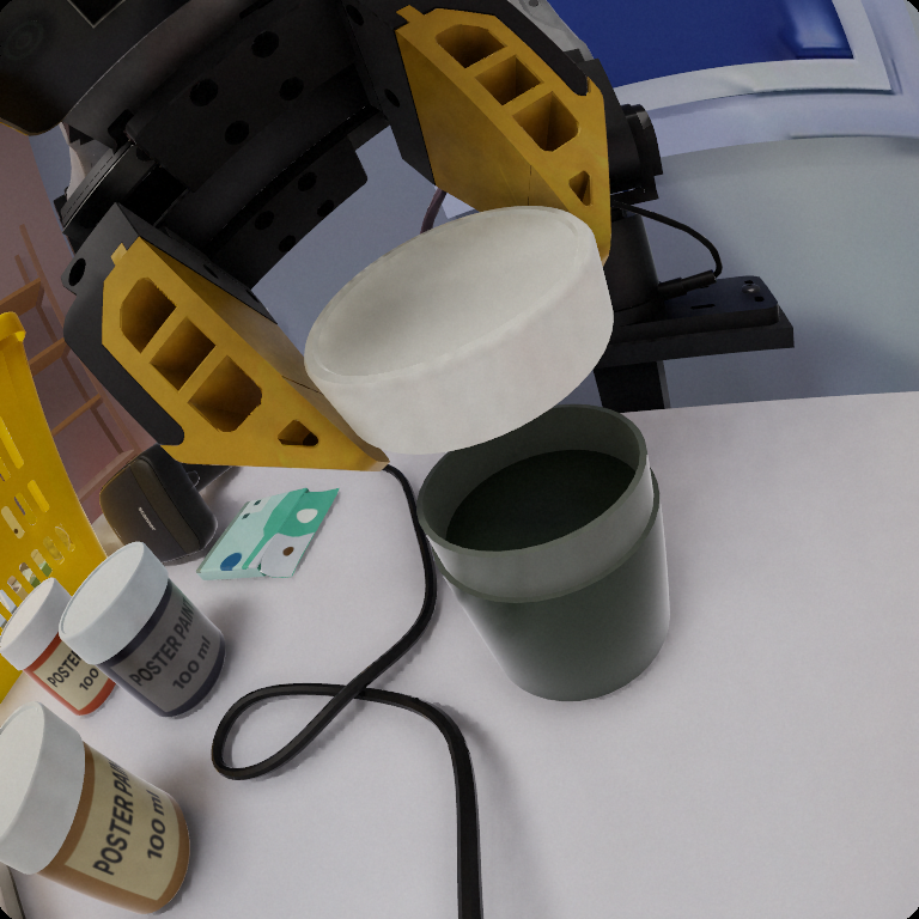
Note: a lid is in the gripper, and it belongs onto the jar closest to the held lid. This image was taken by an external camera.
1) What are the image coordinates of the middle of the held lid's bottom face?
(469, 340)

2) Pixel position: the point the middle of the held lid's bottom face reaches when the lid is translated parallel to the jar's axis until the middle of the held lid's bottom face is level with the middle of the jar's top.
(513, 453)

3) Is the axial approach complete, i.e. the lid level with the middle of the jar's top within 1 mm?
no

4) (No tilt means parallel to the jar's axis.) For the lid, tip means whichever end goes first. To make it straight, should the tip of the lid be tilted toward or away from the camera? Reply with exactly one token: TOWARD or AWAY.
TOWARD

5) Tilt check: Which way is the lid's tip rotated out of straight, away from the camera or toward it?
The tip is rotated 16° away from the camera.

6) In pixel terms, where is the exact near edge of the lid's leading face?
(508, 434)

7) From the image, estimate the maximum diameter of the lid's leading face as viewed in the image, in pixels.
286 px

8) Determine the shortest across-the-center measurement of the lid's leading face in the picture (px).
160 px

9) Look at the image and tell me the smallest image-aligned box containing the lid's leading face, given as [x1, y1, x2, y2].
[346, 264, 612, 455]

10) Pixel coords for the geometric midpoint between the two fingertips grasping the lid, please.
(494, 356)

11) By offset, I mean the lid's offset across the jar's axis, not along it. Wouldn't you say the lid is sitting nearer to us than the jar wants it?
No

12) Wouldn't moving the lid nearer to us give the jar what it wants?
Yes

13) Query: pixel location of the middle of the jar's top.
(526, 466)

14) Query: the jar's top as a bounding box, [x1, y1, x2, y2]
[416, 403, 648, 558]
